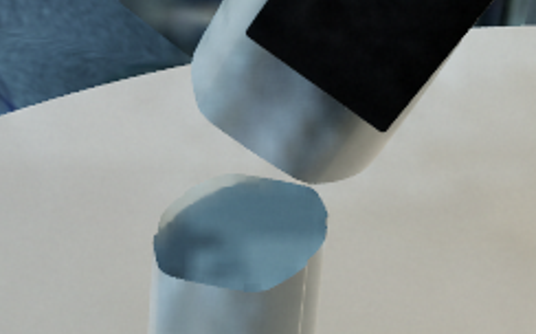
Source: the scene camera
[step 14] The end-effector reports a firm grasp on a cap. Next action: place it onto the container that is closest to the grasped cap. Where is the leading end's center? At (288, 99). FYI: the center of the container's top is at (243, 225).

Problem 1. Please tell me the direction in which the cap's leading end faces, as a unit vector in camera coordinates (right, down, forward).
[-0.48, 0.72, 0.49]
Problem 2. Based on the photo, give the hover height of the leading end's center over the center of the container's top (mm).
20.9 mm
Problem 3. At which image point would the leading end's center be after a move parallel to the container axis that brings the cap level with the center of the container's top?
(275, 227)
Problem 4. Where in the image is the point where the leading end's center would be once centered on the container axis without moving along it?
(254, 97)
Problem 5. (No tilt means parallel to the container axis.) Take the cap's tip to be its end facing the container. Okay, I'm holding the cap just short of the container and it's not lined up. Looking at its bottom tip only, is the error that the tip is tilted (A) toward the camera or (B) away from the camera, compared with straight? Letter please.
B
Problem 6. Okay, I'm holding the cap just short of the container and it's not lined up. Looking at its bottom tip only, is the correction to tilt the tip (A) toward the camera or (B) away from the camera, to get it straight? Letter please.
A
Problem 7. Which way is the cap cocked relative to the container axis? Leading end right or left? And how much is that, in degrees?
left, 26°
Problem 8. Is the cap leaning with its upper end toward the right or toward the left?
Its upper end is leaning toward the right.
